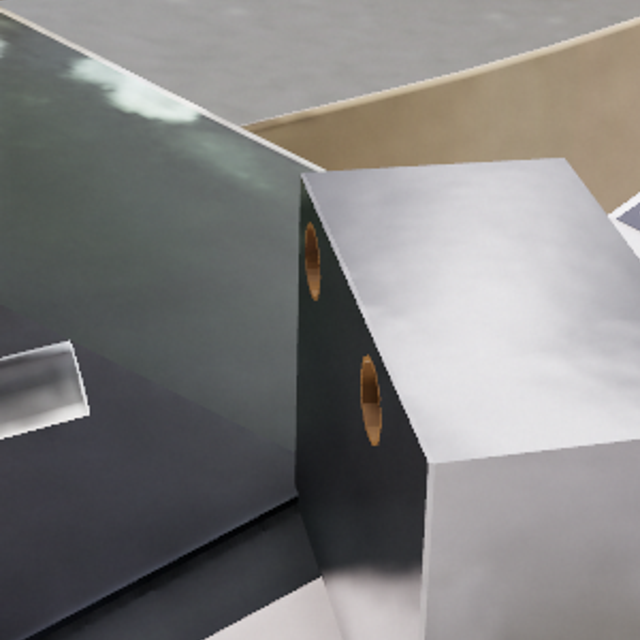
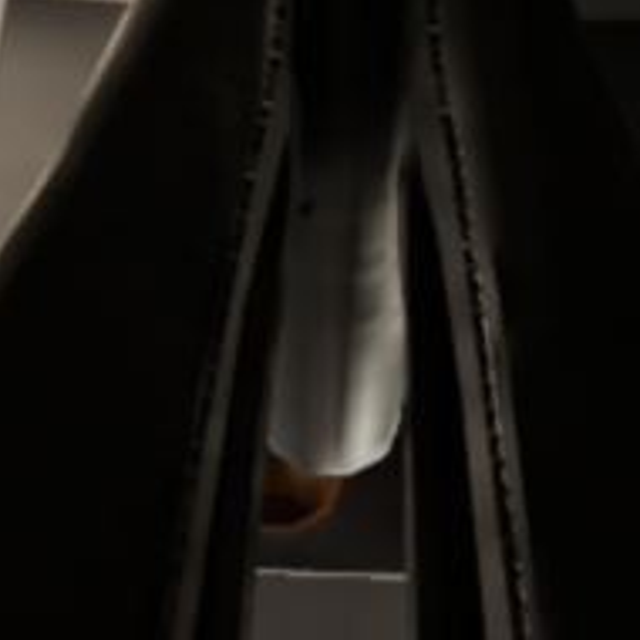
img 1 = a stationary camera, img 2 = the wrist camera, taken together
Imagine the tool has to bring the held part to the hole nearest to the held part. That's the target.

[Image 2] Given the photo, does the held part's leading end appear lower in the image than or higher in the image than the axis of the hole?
Lower
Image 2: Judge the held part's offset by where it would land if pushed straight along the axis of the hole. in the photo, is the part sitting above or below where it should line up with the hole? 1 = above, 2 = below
2
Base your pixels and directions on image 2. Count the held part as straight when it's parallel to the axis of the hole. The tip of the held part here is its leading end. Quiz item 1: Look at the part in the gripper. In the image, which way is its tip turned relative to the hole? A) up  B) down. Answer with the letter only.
B
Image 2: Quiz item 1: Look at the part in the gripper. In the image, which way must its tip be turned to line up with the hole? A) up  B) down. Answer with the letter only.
A
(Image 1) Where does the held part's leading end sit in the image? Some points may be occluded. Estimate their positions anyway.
(79, 377)
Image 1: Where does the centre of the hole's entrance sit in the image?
(370, 400)
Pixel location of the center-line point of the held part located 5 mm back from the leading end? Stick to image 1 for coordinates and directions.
(37, 388)
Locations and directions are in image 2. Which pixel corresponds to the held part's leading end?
(329, 419)
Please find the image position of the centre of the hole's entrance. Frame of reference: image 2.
(273, 472)
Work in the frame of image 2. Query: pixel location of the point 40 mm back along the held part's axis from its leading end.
(350, 93)
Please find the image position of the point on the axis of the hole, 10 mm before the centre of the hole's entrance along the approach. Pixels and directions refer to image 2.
(273, 443)
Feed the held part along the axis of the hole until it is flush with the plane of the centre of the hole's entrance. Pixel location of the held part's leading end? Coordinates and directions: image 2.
(316, 528)
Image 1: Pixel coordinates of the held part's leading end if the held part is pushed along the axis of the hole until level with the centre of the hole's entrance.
(365, 350)
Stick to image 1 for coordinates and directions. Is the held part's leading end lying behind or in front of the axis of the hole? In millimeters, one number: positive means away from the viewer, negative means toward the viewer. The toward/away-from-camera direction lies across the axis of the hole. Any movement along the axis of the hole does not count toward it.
0.5
